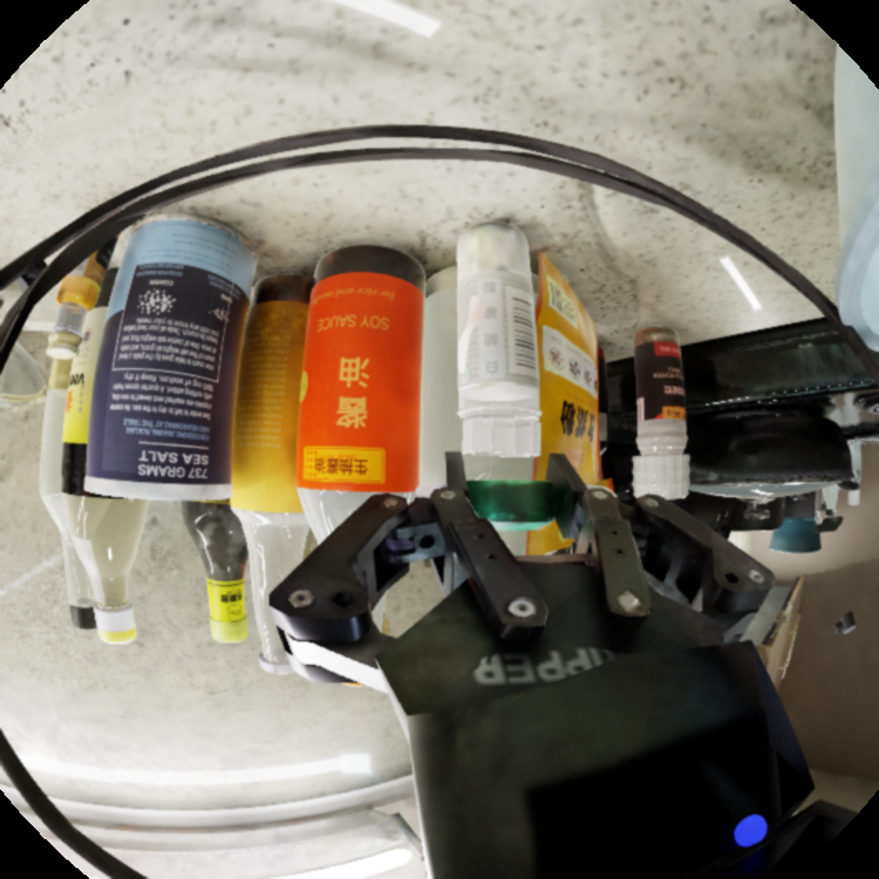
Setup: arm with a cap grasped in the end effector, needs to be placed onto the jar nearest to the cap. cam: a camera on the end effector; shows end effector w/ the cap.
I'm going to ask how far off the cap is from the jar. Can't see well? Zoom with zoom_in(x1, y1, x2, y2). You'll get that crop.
zoom_in(440, 400, 610, 570)
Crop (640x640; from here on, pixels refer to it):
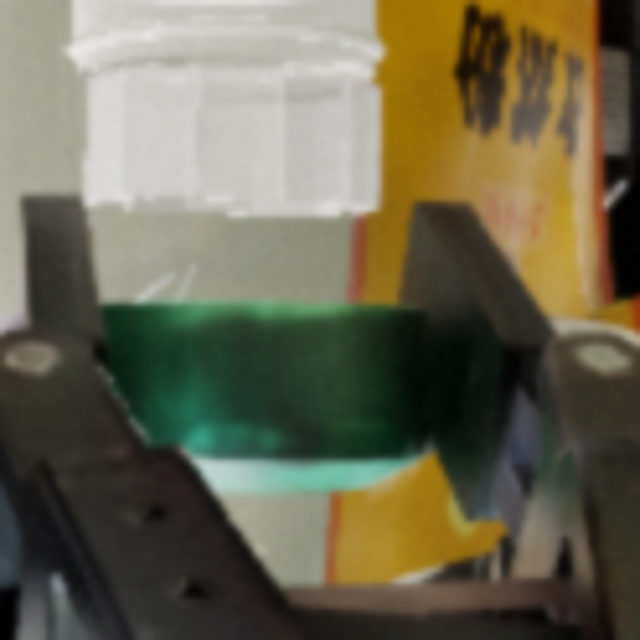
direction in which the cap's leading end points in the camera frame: [0.03, -0.99, 0.14]
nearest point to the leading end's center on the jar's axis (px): (226, 307)
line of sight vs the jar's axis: 87°
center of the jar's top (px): (228, 208)
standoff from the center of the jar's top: 11.9 mm
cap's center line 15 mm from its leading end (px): (247, 441)
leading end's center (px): (250, 308)
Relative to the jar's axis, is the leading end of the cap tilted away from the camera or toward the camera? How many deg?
away, 3°
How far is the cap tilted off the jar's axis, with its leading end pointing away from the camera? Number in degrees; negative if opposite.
3
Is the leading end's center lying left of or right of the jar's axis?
right
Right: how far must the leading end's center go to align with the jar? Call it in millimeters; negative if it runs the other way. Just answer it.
-2.8
